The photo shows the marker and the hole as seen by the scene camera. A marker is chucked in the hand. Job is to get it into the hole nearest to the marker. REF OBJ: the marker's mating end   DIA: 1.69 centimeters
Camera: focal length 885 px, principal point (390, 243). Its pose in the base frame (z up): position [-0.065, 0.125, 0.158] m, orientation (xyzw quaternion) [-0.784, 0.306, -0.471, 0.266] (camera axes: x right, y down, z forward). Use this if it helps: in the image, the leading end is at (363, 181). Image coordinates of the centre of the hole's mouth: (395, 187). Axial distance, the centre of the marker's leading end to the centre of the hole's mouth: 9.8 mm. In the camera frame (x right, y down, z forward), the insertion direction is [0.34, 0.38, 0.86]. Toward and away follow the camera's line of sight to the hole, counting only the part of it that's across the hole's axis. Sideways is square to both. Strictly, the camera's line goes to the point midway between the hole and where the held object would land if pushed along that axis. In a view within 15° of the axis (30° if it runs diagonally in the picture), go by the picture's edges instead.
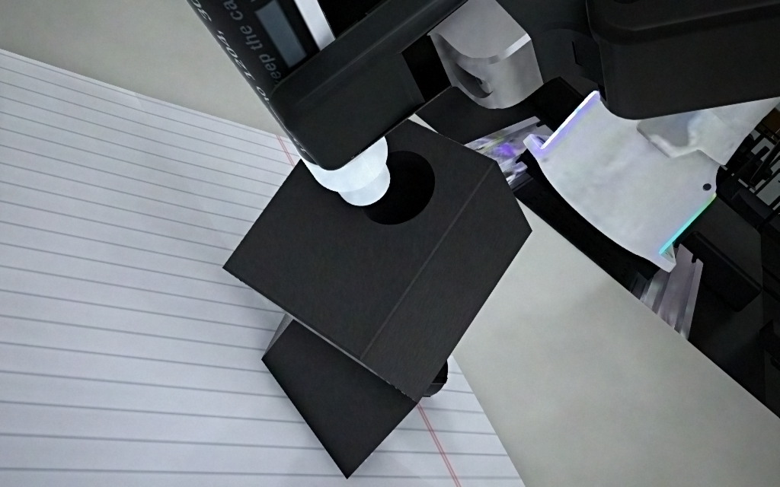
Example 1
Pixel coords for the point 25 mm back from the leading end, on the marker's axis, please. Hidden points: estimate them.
(331, 126)
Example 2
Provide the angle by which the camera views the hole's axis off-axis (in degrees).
33.4
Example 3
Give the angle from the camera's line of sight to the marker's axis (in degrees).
29.7
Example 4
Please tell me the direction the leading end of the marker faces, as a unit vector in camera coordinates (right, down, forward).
[0.23, 0.36, 0.90]
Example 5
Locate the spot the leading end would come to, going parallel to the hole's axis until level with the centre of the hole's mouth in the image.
(379, 199)
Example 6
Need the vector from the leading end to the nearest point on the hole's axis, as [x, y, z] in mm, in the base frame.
[1.9, -0.8, 4.3]
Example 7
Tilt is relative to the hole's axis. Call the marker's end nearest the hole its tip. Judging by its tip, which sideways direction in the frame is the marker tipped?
Left
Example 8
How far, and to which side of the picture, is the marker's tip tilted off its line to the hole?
4.4° to the left
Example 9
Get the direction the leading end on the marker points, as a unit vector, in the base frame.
[0.82, -0.29, -0.50]
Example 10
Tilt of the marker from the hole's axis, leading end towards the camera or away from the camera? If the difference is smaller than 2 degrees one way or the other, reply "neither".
away
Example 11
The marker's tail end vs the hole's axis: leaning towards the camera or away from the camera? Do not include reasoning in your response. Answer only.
towards
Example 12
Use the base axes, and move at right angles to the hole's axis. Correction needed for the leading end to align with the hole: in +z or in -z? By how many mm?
4 mm +z
